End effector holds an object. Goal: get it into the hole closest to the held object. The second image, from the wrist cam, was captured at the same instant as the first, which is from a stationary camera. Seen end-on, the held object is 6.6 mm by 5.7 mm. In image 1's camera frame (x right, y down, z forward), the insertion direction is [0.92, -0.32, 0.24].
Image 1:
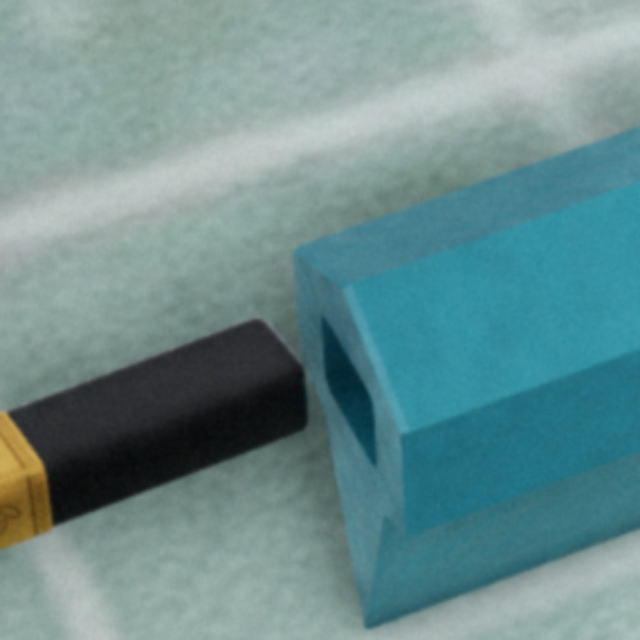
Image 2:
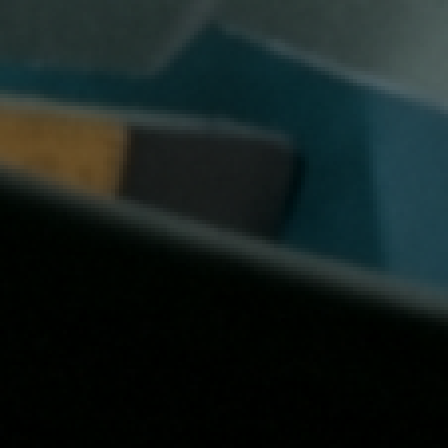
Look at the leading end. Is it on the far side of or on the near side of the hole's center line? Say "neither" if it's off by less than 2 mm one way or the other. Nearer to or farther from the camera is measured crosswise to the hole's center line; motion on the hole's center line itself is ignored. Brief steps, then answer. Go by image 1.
Image 1: leading end at (289, 370), hole at (349, 391)
Image 2: leading end at (241, 190), hole at (225, 206)
Let g be the gap along the axis, d the offset away from image 1's camera, and s the offset downward in image 1
s ≈ -2.5 mm
In image 1 it looks 3.1 mm out along the axis: 0.97 g + 0.23 d = 3.1
In image 2 it looks -1.0 mm across the axis (down is positive): -0.76 d + 0.65 s = -1.0
Solving: g = 3.4 mm, d = -0.8 mm
So: neither

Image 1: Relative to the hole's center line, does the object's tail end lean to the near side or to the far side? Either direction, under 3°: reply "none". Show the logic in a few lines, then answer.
Leading end at (289, 370)
10 mm back along its center line: (145, 425)
If it were straight, that would be at (141, 423)
The difference has a component of 2.6 px to the near side
At about 3.05 px/mm, that's 2.6 / 3.05 = 0.9 mm
Its tail end leans asin(0.9 / 10) = 5° that way, so its leading end points to the far side
So: Near side

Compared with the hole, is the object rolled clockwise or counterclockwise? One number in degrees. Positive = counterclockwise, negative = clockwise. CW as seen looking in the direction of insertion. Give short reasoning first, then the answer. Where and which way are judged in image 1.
Across its leading end, its midline runs from (286, 336) to (292, 403)
Matched to the hole, that would run from (289, 340) to (289, 399)
So it's rolled about 8° counterclockwise
So: 8
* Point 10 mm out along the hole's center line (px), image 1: (202, 444)
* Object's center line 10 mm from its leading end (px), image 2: (146, 185)
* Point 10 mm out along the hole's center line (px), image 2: (128, 185)
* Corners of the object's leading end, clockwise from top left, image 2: (206, 116), (303, 138), (277, 266), (180, 241)
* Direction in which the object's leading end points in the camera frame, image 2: [0.48, 0.16, 0.86]
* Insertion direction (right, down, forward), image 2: [0.49, 0.24, 0.83]
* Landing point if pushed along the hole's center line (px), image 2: (272, 197)
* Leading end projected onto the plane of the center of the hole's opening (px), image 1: (338, 352)

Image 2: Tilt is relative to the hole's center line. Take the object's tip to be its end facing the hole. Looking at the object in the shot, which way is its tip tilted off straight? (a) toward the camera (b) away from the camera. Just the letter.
b

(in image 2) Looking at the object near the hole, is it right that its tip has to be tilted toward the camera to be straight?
Yes
